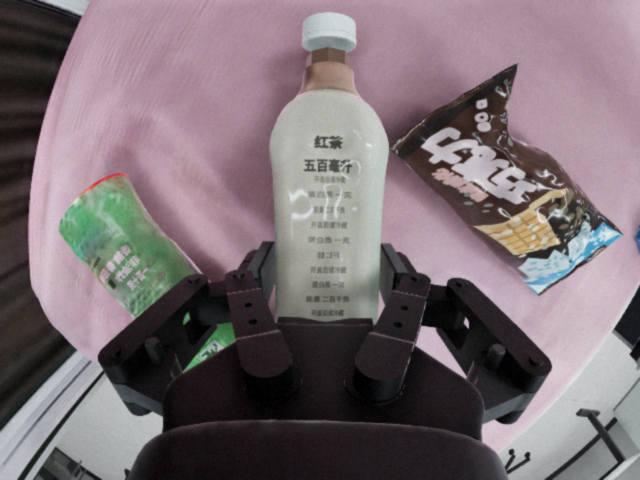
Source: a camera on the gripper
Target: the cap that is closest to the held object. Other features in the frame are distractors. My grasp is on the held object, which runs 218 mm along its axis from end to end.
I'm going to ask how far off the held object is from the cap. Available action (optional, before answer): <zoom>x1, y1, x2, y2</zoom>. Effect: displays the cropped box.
<zoom>250, 20, 430, 200</zoom>
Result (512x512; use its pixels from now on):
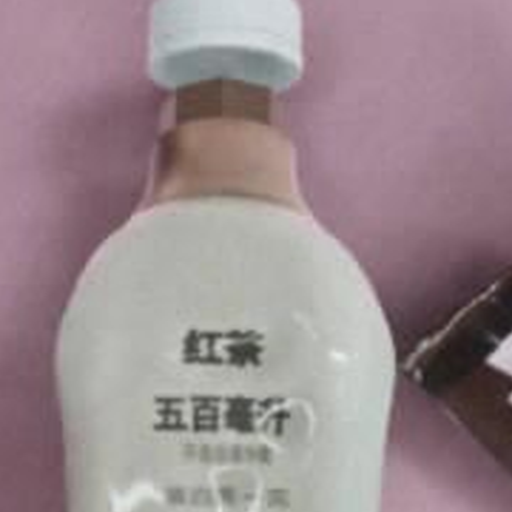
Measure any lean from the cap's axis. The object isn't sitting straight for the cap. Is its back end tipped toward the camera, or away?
Toward
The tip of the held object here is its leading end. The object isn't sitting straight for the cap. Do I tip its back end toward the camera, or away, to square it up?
Away
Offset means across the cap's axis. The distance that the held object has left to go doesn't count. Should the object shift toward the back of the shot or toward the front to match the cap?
Toward the front
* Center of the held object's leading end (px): [223, 110]
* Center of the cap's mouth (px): [224, 73]
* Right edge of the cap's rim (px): [292, 76]
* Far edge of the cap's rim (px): [224, 95]
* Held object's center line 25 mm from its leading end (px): [223, 213]
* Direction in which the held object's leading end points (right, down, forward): [0.01, -1.00, -0.07]
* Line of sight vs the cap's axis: 68.2 deg
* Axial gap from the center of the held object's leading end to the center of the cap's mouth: 7 mm
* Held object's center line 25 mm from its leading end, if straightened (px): [222, 222]
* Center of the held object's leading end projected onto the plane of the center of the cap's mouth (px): [223, 80]
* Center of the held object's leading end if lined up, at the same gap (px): [224, 104]
